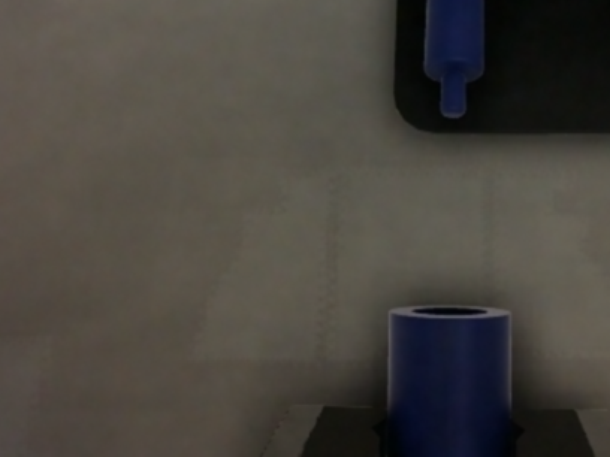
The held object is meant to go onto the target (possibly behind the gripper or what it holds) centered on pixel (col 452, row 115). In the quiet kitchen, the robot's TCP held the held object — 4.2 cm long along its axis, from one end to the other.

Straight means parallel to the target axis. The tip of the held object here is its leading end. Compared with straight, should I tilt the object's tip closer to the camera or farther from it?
Farther from the camera.
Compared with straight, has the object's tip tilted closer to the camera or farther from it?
Closer to the camera.
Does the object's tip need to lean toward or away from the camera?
It needs to lean away from the camera.
